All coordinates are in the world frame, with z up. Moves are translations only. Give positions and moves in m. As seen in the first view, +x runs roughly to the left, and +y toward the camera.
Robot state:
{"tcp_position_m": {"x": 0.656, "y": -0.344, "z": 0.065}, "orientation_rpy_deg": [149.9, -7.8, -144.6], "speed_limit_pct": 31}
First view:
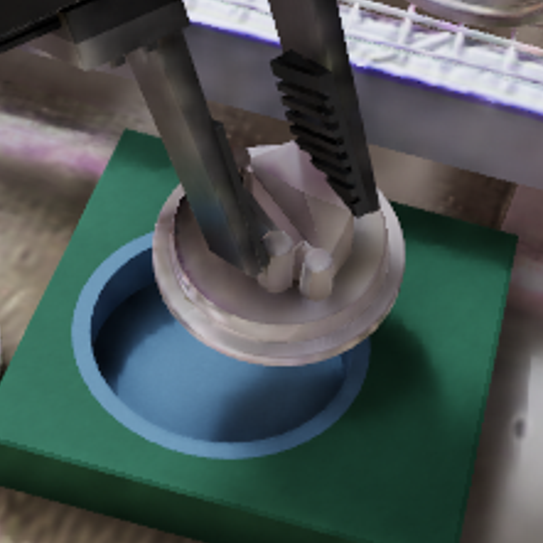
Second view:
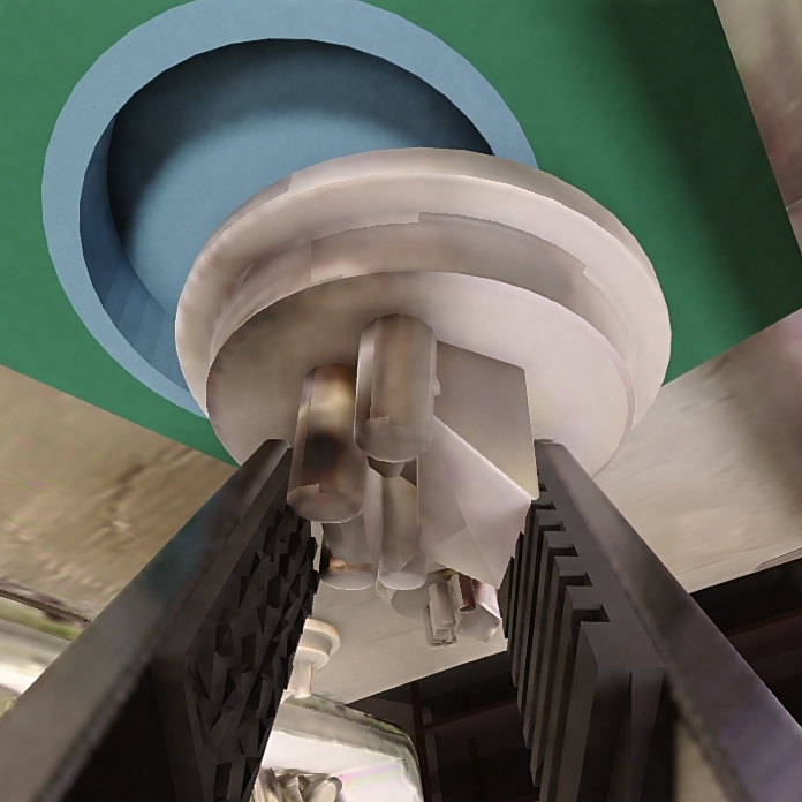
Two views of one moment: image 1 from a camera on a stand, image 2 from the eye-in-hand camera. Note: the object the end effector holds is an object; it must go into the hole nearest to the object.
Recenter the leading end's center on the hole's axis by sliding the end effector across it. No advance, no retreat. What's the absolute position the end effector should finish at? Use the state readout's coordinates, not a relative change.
{"x": 0.669, "y": -0.335, "z": 0.065}

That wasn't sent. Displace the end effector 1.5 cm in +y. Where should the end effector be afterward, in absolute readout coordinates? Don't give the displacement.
{"x": 0.656, "y": -0.329, "z": 0.065}
